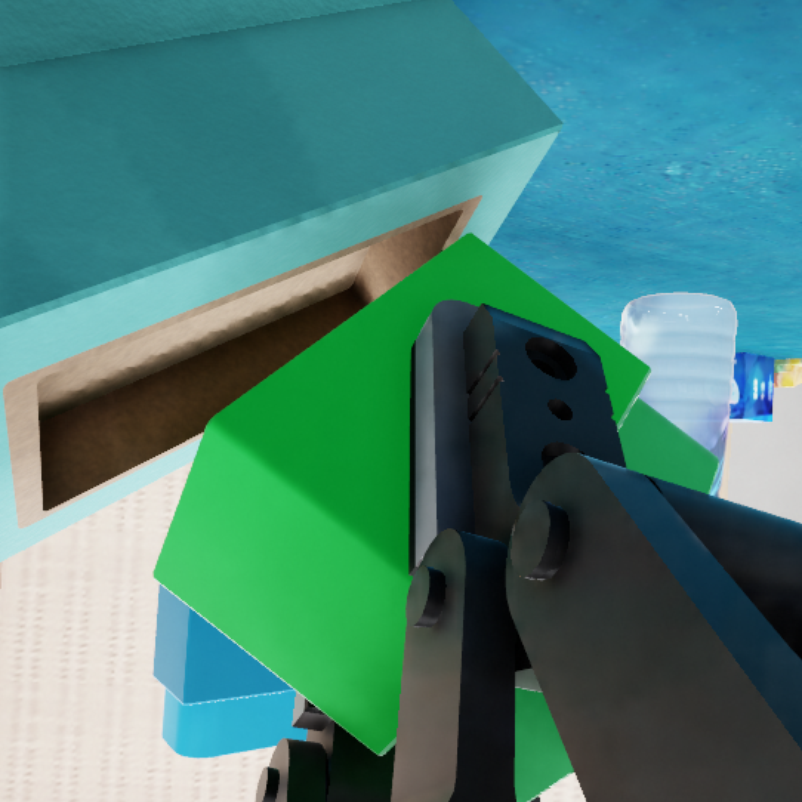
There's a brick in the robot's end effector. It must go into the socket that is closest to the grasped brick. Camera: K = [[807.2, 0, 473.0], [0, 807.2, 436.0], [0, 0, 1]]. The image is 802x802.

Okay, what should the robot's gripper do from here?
Swing the brick's tail end 14° left and 4° to the near side, pivoting on its leading end. Roll it 11° counterclockwise, as seen from its tail end. Move the brick 4.4 mm left and 3.1 mm to the far side. Then slide it straight in.
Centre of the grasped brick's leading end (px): (329, 383)
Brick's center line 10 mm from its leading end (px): (386, 426)
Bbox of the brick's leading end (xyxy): [149, 229, 471, 579]
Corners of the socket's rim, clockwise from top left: (36, 379), (465, 207), (392, 337), (43, 513)
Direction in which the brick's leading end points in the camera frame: [-0.79, -0.61, 0.04]
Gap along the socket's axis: 10.4 mm
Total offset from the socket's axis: 5.4 mm
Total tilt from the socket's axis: 14°
